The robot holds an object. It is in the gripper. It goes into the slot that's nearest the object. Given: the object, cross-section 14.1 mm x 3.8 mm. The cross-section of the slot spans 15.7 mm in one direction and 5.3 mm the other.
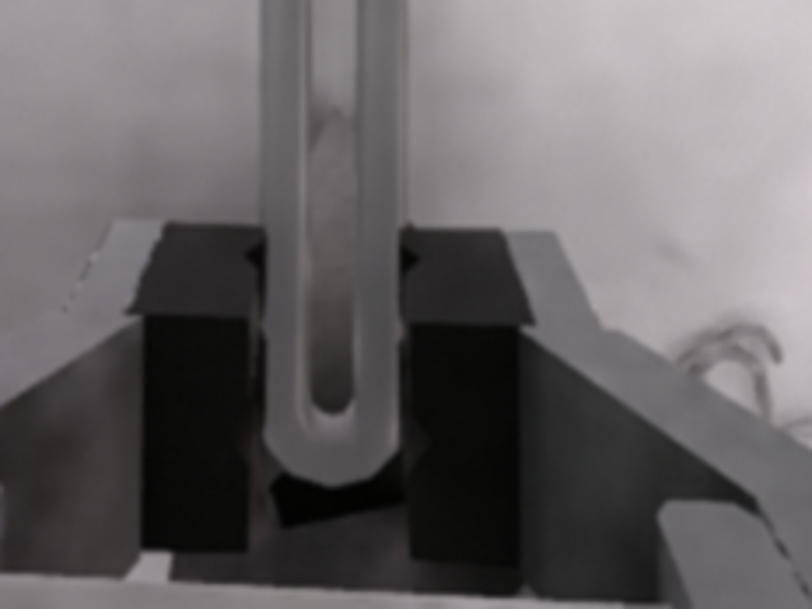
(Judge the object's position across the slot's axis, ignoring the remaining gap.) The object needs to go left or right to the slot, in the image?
Right

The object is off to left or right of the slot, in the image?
Left

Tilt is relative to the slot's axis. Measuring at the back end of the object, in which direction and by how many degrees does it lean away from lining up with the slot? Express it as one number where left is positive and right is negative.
-19.5°

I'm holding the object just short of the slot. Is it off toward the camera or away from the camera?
It's off toward the camera.

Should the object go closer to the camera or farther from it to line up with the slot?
Farther

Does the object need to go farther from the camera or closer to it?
Farther from the camera, by 1 mm.

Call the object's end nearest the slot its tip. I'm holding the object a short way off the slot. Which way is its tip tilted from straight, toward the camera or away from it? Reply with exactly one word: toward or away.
toward
